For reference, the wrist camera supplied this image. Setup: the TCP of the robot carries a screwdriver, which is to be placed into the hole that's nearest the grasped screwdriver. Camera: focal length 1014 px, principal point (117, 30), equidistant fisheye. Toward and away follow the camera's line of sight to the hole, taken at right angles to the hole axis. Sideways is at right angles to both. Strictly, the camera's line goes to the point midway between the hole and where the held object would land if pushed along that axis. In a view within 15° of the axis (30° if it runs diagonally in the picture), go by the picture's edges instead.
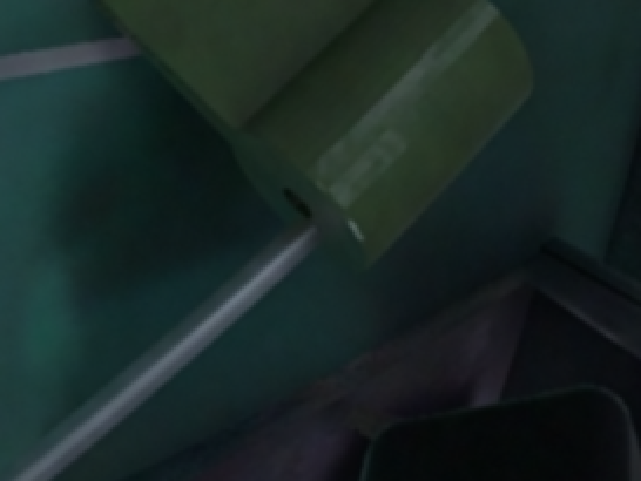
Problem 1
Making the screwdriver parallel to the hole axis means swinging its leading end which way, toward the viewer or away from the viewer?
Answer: toward

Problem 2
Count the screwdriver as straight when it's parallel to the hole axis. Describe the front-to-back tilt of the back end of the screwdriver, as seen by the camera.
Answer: Leaning toward the camera

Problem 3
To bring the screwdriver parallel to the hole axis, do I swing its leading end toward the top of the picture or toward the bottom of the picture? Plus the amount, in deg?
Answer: up, 1°

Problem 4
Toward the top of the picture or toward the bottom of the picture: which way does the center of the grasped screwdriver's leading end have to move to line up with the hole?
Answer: up

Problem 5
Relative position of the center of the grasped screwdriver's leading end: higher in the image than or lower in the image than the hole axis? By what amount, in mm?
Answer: lower, 5 mm
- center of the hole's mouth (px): (297, 203)
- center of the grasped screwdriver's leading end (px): (310, 228)
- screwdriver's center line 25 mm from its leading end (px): (200, 328)
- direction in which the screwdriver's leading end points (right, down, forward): [0.74, -0.54, 0.40]
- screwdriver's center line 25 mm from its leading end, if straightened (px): (199, 335)
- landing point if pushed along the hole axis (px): (314, 224)
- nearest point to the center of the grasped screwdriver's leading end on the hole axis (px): (292, 207)
